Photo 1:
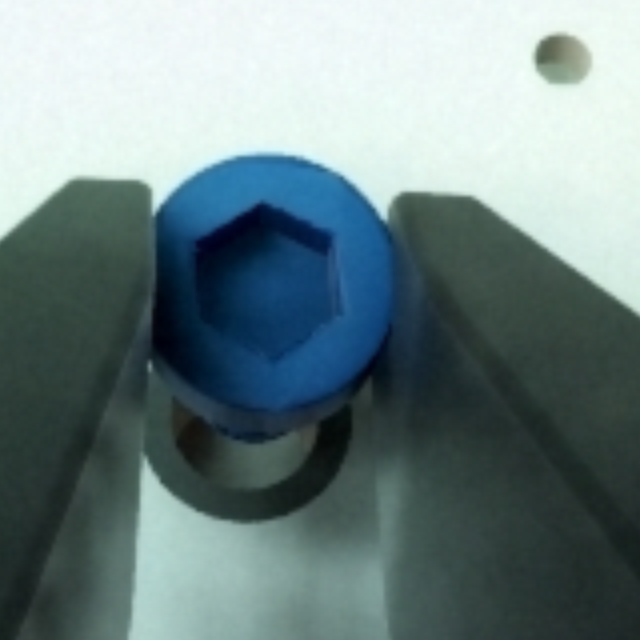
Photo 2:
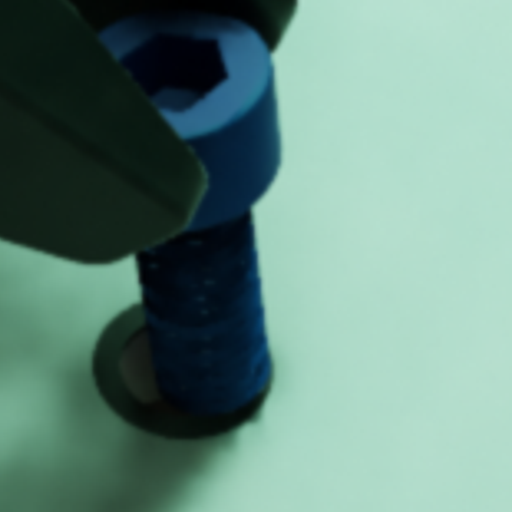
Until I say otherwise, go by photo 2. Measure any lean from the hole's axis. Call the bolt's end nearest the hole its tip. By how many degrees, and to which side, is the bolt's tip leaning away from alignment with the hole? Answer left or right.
10 degrees, right

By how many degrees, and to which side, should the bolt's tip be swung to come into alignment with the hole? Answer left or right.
10 degrees, left

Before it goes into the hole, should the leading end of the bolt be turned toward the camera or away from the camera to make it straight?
away

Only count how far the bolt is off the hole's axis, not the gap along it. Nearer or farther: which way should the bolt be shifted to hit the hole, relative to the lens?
Farther

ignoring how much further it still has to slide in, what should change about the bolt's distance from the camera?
make it farther

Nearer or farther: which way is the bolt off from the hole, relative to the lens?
Nearer

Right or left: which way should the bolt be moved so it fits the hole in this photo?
left

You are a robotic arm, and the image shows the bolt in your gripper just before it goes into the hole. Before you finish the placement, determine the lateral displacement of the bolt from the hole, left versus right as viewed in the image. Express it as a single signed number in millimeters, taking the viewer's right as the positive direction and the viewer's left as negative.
+2.2 mm

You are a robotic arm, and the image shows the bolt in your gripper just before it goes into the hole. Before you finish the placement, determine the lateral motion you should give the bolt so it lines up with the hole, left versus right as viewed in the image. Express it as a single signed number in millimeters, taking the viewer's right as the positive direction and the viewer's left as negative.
-2.2 mm
